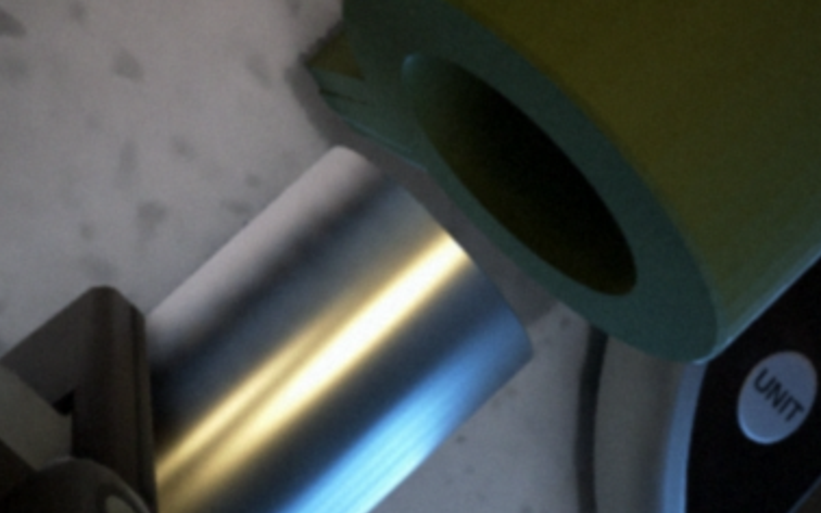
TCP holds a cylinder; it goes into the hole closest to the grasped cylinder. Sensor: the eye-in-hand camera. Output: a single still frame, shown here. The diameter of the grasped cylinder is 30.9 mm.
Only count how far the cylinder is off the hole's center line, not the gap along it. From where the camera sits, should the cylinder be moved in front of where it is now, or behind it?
in front
